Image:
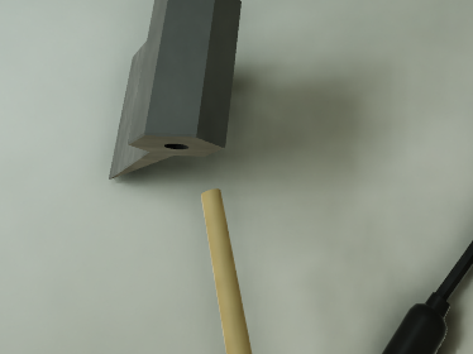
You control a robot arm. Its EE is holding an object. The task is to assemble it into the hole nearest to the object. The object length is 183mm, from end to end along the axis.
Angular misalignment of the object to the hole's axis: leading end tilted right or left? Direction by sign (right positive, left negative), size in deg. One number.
-15.7

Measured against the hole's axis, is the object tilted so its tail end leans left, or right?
right

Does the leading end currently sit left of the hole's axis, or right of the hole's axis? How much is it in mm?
right, 9 mm

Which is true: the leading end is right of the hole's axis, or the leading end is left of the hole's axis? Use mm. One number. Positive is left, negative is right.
-9

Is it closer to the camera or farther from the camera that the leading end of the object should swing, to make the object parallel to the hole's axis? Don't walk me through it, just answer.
closer

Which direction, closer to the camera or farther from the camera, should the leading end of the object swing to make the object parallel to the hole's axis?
closer
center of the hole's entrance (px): (176, 146)
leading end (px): (210, 192)
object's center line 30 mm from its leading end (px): (236, 338)
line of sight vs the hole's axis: 77.1°

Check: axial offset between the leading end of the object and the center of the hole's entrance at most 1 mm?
no
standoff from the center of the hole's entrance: 9 mm
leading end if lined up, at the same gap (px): (170, 189)
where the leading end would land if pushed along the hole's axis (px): (215, 151)
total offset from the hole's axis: 9 mm
